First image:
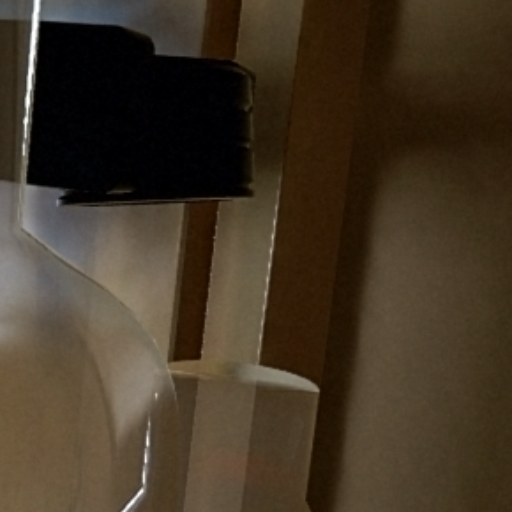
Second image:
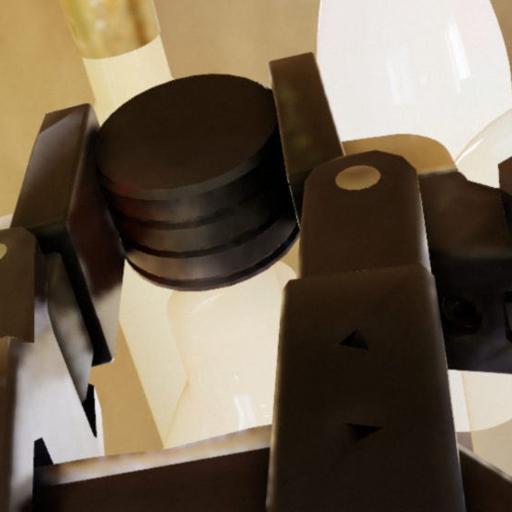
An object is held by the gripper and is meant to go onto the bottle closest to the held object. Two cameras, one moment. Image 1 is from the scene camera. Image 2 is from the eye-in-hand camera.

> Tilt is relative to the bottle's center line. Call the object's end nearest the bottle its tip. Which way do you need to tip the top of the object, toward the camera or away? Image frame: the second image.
away
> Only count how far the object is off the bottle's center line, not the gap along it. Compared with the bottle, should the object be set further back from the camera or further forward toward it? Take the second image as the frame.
Further back
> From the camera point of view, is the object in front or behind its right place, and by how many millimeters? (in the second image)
In front, 15 mm
